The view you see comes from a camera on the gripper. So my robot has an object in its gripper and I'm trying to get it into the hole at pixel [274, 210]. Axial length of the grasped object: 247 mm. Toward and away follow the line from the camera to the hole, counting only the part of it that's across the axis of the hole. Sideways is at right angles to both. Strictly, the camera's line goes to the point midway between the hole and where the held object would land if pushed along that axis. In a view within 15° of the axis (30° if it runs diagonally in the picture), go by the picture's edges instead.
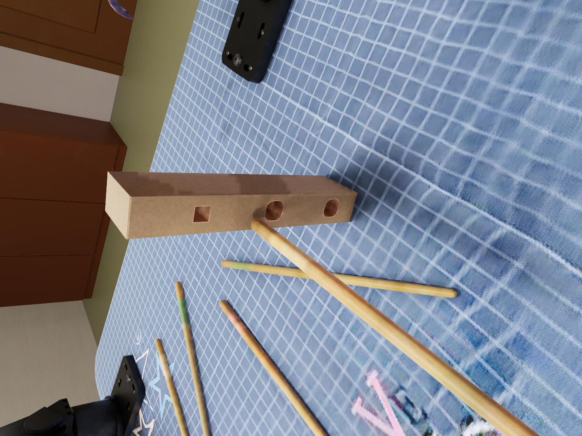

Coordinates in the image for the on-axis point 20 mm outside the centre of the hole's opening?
(293, 224)
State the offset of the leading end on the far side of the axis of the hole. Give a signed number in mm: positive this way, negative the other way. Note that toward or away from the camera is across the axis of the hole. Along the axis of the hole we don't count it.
-14.6
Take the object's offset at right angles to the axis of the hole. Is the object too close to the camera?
Yes.
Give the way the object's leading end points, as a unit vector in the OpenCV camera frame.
[-0.57, -0.40, 0.72]
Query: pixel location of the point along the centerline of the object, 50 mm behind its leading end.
(307, 264)
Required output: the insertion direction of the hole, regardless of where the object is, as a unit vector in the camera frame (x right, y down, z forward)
[-0.59, -0.39, 0.71]
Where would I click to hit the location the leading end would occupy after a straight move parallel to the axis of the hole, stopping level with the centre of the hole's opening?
(247, 216)
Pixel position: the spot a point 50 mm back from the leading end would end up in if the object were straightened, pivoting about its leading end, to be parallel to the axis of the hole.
(308, 263)
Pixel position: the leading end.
(254, 222)
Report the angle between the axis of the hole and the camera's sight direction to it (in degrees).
43°
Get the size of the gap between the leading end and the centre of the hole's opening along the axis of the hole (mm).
8.3 mm
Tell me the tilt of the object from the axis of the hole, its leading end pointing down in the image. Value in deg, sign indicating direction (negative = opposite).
-1
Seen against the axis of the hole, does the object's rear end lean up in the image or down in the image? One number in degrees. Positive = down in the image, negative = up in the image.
1
